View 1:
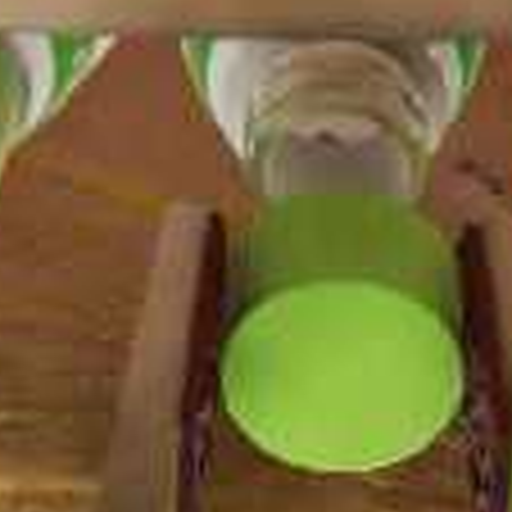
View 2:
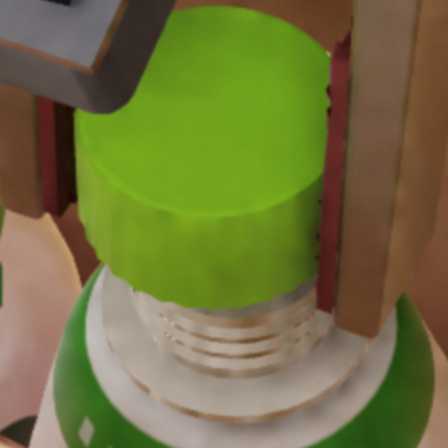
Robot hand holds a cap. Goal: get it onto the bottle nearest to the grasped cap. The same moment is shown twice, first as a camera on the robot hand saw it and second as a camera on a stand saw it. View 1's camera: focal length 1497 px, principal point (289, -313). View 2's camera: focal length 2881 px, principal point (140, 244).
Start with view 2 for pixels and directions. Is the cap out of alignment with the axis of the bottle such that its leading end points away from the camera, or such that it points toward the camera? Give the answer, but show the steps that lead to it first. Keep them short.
If it were straight, the cap would be seen about 34° from end-on
It's seen about 37° from end-on
Its tail end leans 37 - 34 = 3° away from the camera, so its leading end points toward the camera
Answer: toward
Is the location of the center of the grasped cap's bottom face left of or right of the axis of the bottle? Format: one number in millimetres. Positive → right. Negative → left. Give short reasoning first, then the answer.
Leading end at (215, 196), bottle at (236, 230)
Gap along the axis ≈ 15.2 mm
Pushed straight on, it lands at (219, 268)
Its miss has a component of 18.5 px left
Scale that way ≈ 8.42 px/mm
Offset = 18.5 / 8.42 = 2.2 mm
Answer: -2.2
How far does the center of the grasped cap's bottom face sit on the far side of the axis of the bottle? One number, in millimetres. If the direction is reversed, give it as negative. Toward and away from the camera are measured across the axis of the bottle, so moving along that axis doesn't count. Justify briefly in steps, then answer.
View 2: leading end at (215, 196), bottle at (236, 230)
View 1: leading end at (339, 286), bottle at (336, 173)
Let g be the gap along the axis, d the offset away from view 2's camera, and s the offset to the right in view 2
s ≈ -2.2 mm
In view 2 it looks 3.9 mm out along the axis: 0.55 g + 0.83 d = 3.9
In view 1 it looks 14.2 mm out along the axis: 0.64 g - 0.7 d - 0.31 s = 14.2
Solving: g = 15.2 mm, d = -5.4 mm
Answer: -5.4
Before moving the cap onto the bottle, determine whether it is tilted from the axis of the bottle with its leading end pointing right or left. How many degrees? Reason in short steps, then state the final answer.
Leading end at (215, 196)
10 mm back along its center line: (214, 142)
If it were straight, that would be at (212, 146)
The difference has a component of 1.7 px right
At about 9.0 px/mm, that's 1.7 / 9.0 = 0.2 mm
Its tail end leans asin(0.2 / 10) = 1° that way, so its leading end points left
Answer: left, 1°
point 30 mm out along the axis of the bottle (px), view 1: (340, 340)
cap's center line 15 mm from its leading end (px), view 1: (341, 371)
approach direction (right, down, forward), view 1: [0.01, -0.38, 0.93]
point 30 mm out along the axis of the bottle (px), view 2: (229, 81)
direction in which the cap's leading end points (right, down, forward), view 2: [0.04, 0.59, 0.81]
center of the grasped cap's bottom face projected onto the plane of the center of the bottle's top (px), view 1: (338, 206)
